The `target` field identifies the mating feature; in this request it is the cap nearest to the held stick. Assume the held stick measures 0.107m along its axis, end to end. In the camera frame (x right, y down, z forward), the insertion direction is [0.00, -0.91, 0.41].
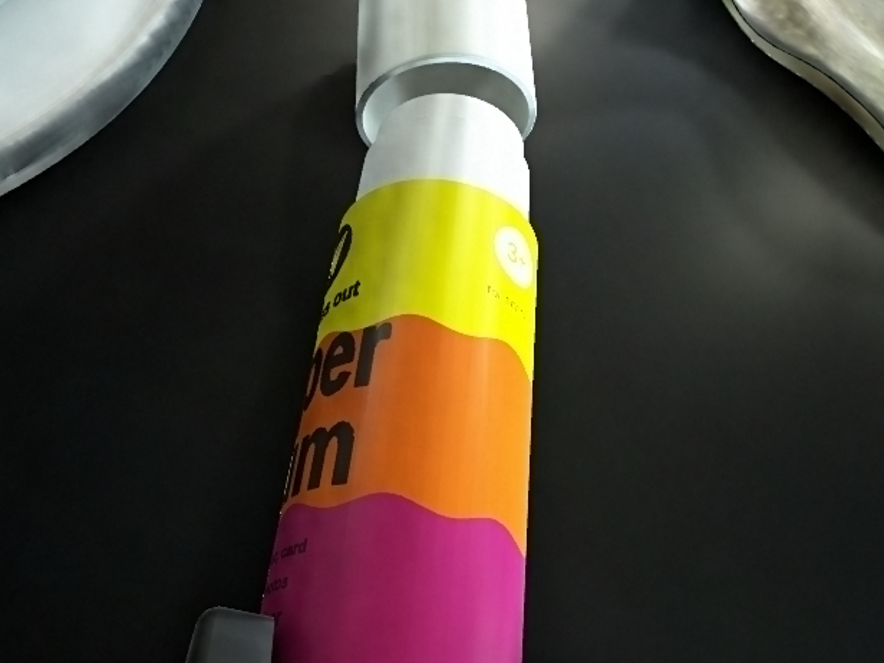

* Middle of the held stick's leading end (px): (449, 149)
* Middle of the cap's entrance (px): (445, 120)
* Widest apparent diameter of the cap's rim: 167 px
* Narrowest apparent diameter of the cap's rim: 107 px
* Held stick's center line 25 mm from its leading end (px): (434, 272)
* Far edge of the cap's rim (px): (447, 170)
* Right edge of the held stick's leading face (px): (524, 151)
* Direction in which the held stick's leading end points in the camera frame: [0.12, -0.83, 0.54]
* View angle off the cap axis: 51.5 deg
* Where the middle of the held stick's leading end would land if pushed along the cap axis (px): (447, 109)
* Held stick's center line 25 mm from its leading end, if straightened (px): (454, 287)
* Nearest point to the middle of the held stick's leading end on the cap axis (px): (446, 161)
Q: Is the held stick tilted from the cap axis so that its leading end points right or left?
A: Right
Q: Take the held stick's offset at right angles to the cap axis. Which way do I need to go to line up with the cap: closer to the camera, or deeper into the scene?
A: Deeper into the scene.
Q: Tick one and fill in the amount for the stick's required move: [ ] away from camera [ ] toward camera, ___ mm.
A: Away from camera, 3 mm
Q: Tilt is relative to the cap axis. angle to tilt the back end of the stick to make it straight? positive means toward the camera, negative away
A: -9.2°
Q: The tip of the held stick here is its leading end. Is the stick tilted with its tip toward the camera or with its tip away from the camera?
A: It's tilted 9.2° with its tip away from the camera.
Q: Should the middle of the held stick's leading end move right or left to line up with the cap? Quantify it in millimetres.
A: 0 mm
